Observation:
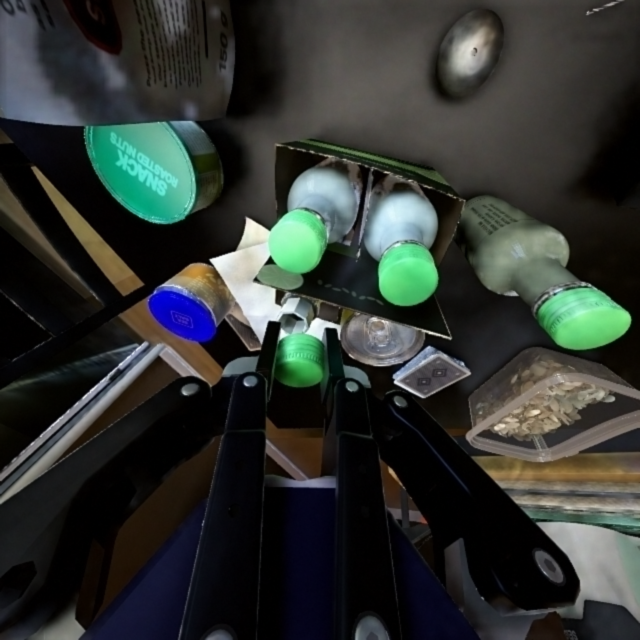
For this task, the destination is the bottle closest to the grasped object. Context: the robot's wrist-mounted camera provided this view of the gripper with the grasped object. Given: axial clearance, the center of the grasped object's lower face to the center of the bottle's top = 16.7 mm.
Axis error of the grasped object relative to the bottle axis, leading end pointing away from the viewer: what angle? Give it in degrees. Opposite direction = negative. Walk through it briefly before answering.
Leading end at (301, 347)
10 mm back along its center line: (300, 363)
If it were straight, that would be at (295, 361)
The difference has a component of 0.3 px away from the viewer
At about 1.25 px/mm, that's 0.3 / 1.25 = 0.2 mm
Its tail end leans asin(0.2 / 10) = 1° that way, so its leading end points toward the viewer
Final answer: -1

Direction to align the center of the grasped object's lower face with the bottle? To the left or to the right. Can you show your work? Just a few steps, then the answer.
Leading end at (301, 347), bottle at (292, 324)
Gap along the axis ≈ 16.7 mm
Pushed straight on, it lands at (308, 327)
Its miss has a component of 15.9 px to the right
Scale that way ≈ 1.7 px/mm
Offset = 15.9 / 1.7 = 9.4 mm
Final answer: left

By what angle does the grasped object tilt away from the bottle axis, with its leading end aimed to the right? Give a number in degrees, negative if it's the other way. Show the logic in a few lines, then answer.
Leading end at (301, 347)
10 mm back along its center line: (300, 363)
If it were straight, that would be at (295, 361)
The difference has a component of 4.4 px to the right
At about 1.99 px/mm, that's 4.4 / 1.99 = 2.2 mm
Its tail end leans asin(2.2 / 10) = 13° that way, so its leading end points to the left
Final answer: -13

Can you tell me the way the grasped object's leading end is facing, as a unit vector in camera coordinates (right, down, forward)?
[-0.01, -0.71, 0.71]
